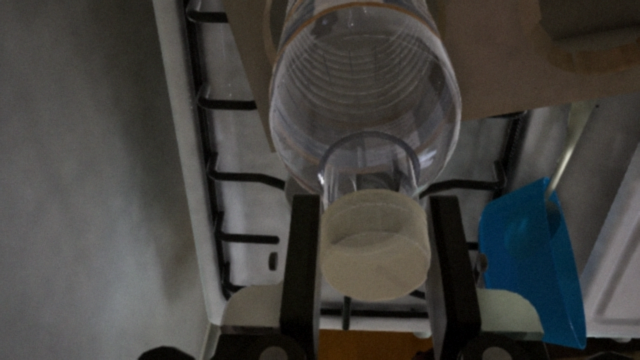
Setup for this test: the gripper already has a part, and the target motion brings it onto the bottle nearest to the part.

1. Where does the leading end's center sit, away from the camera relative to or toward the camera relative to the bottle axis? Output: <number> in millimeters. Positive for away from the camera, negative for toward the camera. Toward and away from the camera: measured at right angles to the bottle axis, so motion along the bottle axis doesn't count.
4
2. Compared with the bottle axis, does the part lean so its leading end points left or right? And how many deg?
Right, 1.1 degrees
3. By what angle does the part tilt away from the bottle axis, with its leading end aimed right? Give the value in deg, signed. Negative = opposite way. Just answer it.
1.1
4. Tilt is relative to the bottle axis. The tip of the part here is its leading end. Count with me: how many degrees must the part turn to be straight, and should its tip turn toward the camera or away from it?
5.5 degrees, away from the camera.
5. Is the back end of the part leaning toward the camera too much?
No
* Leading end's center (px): [373, 228]
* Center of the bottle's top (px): [370, 200]
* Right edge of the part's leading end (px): [428, 225]
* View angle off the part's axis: 46.4 degrees
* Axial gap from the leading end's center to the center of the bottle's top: 7 mm
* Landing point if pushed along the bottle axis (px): [372, 212]
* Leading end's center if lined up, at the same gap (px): [372, 216]
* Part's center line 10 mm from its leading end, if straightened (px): [375, 256]
